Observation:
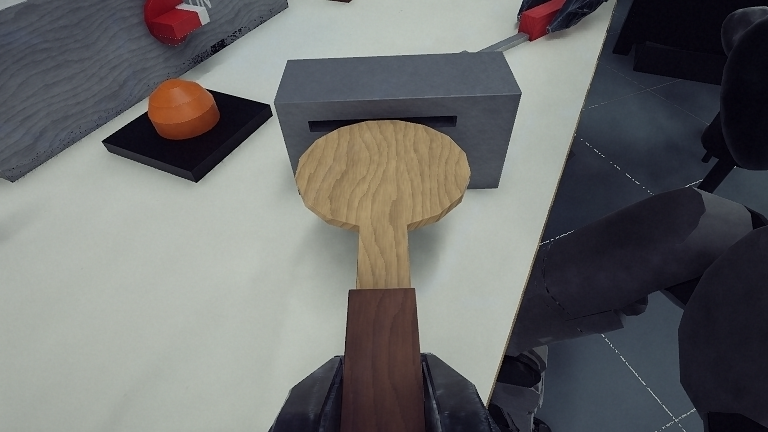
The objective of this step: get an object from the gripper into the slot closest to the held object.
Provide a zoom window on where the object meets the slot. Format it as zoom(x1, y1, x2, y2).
zoom(160, 12, 580, 432)
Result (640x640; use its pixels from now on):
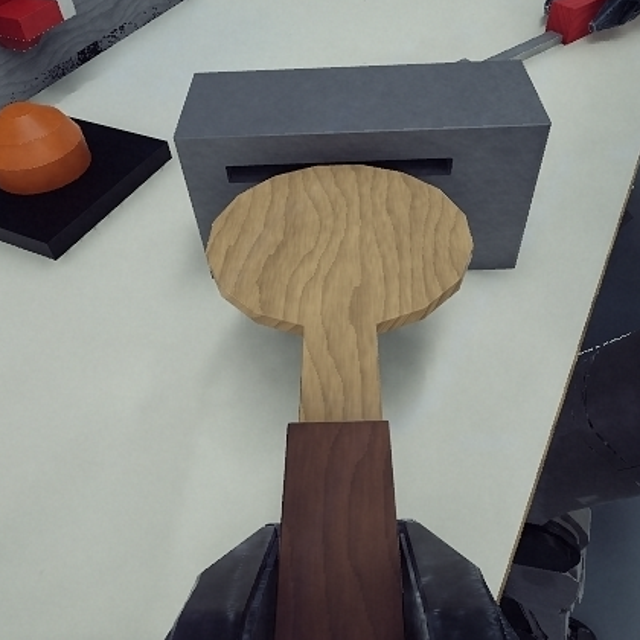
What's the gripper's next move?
Tilt the object's tail end 3° further from the camera, pivoting on its leading end. Shift the object 0.27 cm further from the camera. Then slide it straight in.
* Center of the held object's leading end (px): x=338, y=170
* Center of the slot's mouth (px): x=339, y=170
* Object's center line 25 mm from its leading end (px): x=338, y=218
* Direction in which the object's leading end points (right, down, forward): [-0.01, -0.70, 0.71]
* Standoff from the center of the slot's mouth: 0.39 cm
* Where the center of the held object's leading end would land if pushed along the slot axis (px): x=338, y=163
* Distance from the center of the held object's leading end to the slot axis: 0.27 cm
